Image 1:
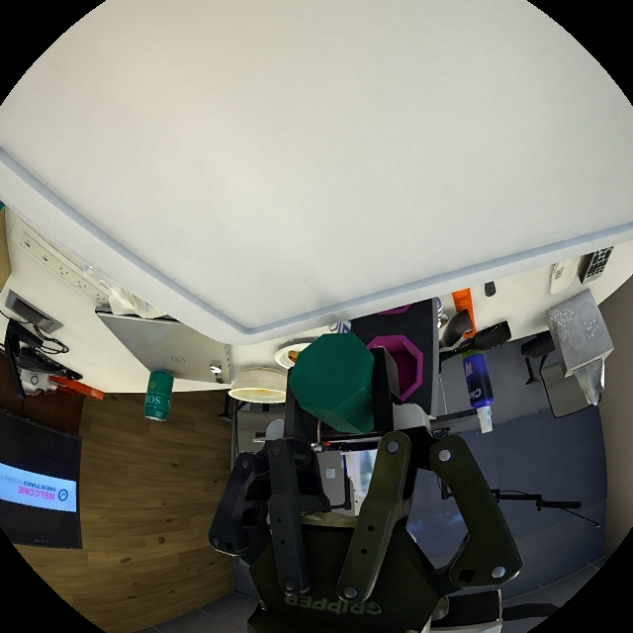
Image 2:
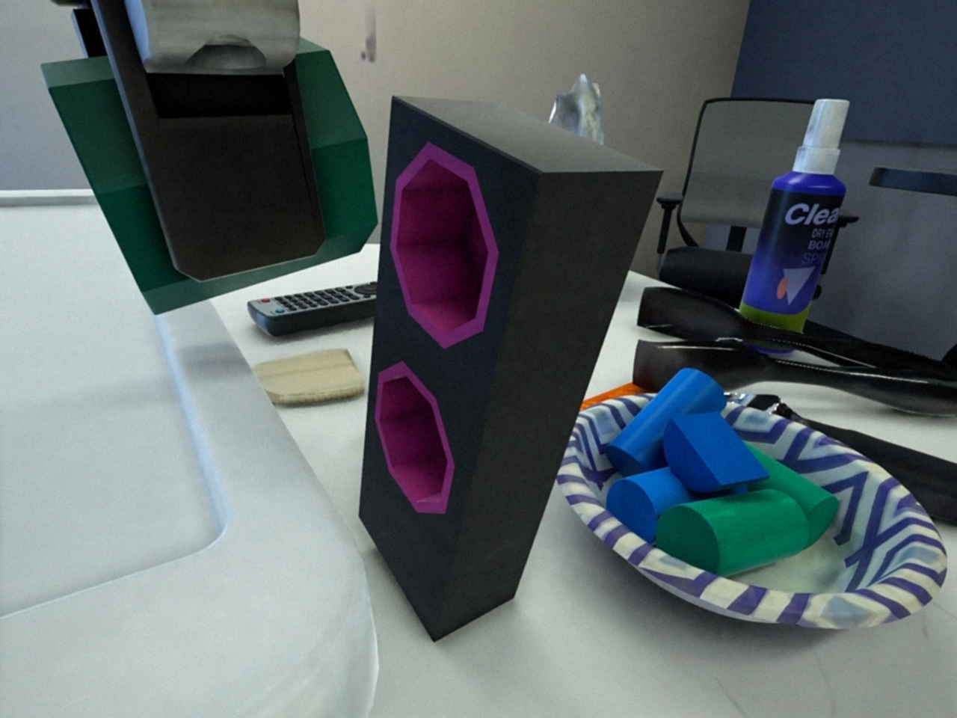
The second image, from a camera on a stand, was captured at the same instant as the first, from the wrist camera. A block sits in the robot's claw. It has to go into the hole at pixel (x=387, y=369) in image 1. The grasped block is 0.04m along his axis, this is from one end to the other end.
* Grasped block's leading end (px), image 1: [359, 400]
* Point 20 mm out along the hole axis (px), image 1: [378, 360]
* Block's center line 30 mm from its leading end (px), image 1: [336, 378]
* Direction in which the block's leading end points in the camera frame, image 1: [0.47, 0.60, 0.65]
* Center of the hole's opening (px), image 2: [436, 250]
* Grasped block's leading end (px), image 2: [331, 149]
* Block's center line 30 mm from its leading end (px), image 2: [165, 186]
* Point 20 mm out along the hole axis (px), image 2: [363, 257]
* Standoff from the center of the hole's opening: 30.7 mm
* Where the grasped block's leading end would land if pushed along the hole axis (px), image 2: [462, 151]
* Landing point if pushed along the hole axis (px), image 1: [376, 407]
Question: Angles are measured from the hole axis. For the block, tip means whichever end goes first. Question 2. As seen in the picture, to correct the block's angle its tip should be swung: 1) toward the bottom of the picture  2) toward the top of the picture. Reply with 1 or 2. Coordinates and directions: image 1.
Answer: 2
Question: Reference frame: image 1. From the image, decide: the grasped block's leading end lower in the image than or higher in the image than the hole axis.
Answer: Lower
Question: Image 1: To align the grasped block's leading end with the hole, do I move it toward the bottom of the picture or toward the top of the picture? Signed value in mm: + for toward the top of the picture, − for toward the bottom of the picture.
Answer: 24.7
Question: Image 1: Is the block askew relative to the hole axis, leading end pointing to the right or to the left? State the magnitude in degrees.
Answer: Left, 2°
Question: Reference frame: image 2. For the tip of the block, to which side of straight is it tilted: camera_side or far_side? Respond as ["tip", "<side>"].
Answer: ["tip", "camera_side"]
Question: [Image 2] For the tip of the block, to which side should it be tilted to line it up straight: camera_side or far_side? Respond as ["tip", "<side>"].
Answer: ["tip", "far_side"]
